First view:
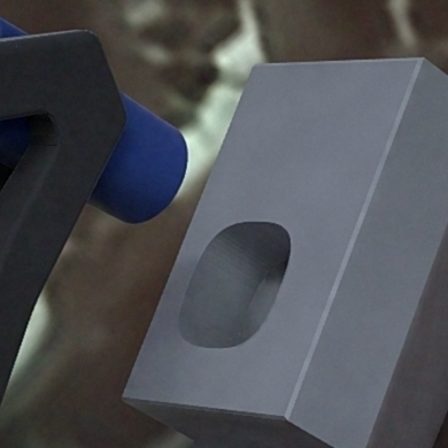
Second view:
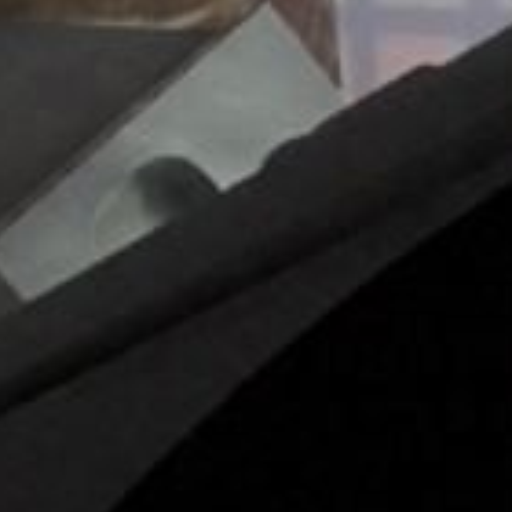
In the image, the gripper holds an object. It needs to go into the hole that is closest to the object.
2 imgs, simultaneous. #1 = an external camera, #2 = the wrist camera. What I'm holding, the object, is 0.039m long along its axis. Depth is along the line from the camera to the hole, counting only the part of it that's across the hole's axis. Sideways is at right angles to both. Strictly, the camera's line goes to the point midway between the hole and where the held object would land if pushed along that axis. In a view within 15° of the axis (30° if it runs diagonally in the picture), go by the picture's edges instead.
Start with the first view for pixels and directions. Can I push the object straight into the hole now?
No. Swing the object's rear end 3 degrees up in the image and 6 degrees away from the camera, pivoting on its leading end. Move the object 0.7 cm down in the image. Then push it straight in.
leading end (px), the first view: (148, 174)
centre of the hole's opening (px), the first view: (234, 284)
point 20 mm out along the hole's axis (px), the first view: (142, 226)
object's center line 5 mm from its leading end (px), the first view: (125, 161)
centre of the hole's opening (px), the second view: (171, 238)
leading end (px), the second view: (307, 200)
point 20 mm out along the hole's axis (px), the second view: (238, 217)
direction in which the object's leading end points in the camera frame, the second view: [-0.55, 0.12, 0.83]
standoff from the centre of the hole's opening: 2.5 cm
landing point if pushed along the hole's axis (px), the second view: (216, 228)
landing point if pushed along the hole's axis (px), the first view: (263, 248)
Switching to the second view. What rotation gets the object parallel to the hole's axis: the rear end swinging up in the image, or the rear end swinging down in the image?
up
